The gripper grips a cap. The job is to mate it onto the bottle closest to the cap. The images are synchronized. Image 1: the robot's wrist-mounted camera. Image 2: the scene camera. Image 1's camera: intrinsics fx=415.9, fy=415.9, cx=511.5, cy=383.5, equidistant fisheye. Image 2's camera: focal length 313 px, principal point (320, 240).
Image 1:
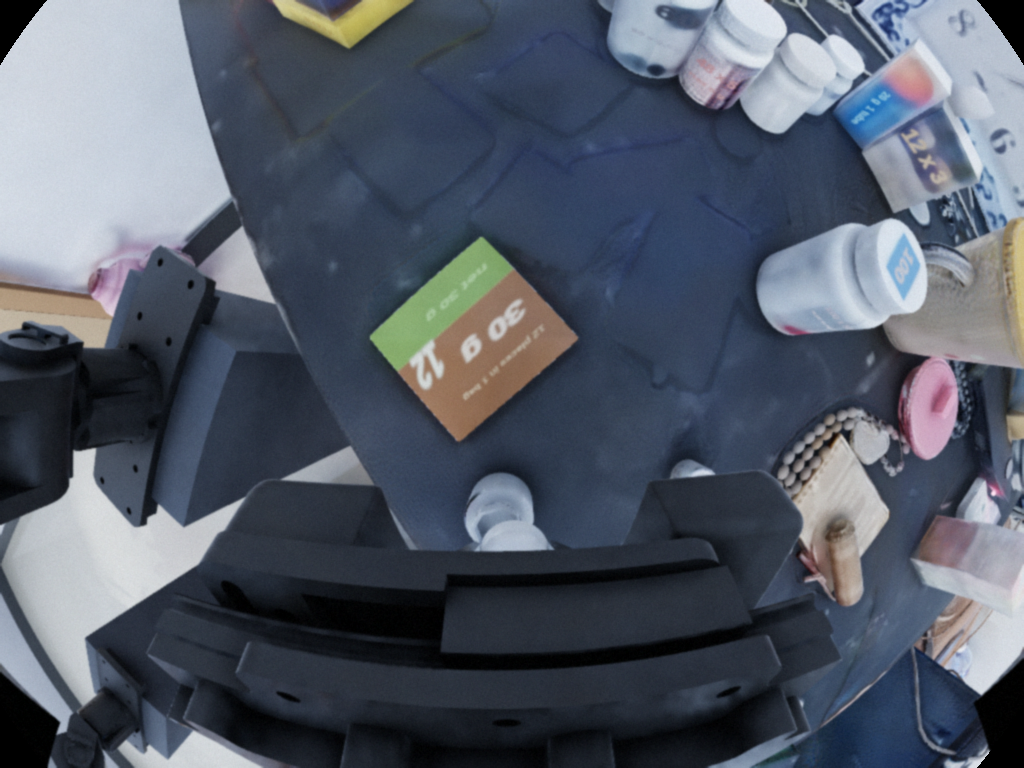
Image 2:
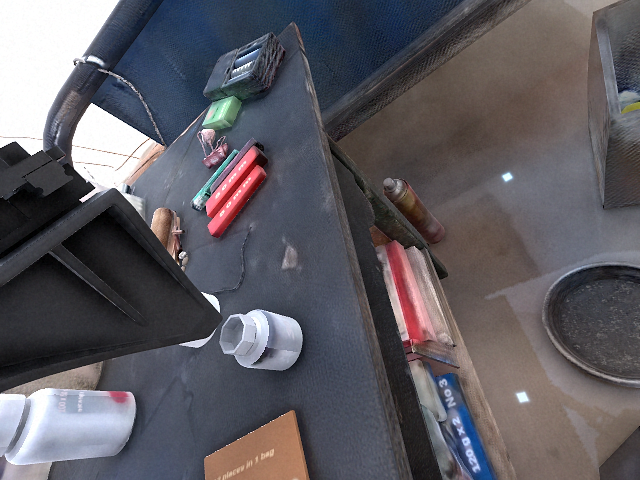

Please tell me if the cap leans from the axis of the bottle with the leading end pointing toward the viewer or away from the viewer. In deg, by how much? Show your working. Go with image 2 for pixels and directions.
Leading end at (205, 321)
10 mm back along its center line: (188, 317)
If it were straight, that would be at (188, 317)
The difference has a component of 0.1 px away from the viewer
At about 1.01 px/mm, that's 0.1 / 1.01 = 0.1 mm
Its rear end leans asin(0.1 / 10) = 1° that way, so its leading end points toward the viewer
Answer: Toward, 1 degree

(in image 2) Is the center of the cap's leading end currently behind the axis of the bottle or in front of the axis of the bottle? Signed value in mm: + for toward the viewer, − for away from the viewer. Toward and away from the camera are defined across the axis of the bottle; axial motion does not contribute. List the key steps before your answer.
Image 2: leading end at (205, 321), bottle at (232, 333)
Image 1: leading end at (514, 549), bottle at (497, 531)
Let g be the gap along the axis, d the offset away from image 2's camera, and s the offset downward in image 2
s ≈ -3.3 mm
In image 2 it looks 15.0 mm out along the axis: 0.8 g + 0.59 d + 0.01 s = 15.0
In image 1 it looks 7.7 mm across the axis (right is positive): 0.98 d - 0.22 s = 7.7
Solving: g = 13.5 mm, d = 7.1 mm
Answer: -7.1
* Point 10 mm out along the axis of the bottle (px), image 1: (495, 540)
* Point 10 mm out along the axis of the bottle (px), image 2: (216, 330)
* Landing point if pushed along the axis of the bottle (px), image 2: (226, 325)
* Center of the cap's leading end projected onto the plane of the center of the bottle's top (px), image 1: (514, 536)

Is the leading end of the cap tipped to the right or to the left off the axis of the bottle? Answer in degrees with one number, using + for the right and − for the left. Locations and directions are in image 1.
0

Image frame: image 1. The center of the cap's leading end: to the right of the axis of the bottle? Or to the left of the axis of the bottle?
Right

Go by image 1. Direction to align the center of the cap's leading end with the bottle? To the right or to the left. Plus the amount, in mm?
Left, 7.6 mm
